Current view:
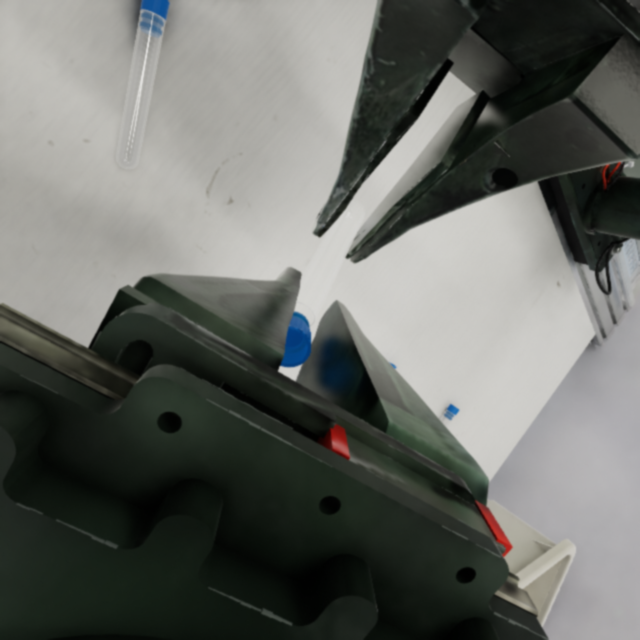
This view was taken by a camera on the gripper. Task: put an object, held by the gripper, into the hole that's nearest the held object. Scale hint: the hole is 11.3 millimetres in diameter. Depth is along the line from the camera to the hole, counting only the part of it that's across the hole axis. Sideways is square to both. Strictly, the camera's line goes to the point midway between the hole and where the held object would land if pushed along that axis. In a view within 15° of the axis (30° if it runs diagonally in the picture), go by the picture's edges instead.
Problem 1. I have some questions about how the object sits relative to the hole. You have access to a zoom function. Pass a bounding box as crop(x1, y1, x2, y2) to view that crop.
crop(200, 260, 370, 430)
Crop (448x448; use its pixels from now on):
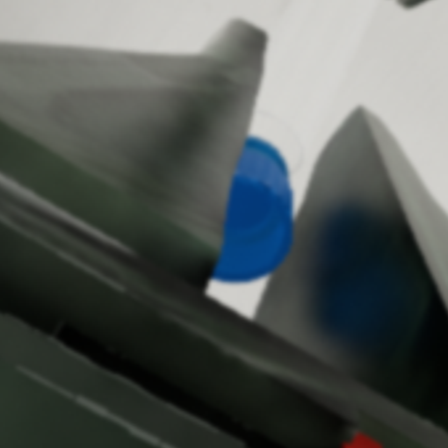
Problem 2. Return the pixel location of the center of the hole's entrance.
(260, 145)
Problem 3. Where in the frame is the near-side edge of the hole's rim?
(274, 119)
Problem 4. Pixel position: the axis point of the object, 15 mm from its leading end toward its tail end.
(234, 224)
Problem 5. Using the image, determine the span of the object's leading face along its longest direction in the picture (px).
91 px
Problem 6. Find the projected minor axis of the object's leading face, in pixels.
83 px
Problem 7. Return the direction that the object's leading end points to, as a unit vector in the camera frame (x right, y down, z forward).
[0.01, -0.36, 0.93]
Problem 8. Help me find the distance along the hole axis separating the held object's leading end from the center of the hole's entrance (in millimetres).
12.1 mm
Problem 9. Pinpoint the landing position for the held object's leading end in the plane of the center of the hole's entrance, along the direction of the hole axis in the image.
(277, 109)
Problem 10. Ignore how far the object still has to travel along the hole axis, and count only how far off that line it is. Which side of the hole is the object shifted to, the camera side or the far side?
The camera side, 7.7 mm.
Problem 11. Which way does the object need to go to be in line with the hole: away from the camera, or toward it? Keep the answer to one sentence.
It needs to go away from the camera.
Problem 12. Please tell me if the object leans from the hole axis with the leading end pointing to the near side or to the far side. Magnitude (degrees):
far side, 28°
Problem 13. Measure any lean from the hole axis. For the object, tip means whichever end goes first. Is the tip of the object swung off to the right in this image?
No.
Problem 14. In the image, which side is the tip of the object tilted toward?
Left
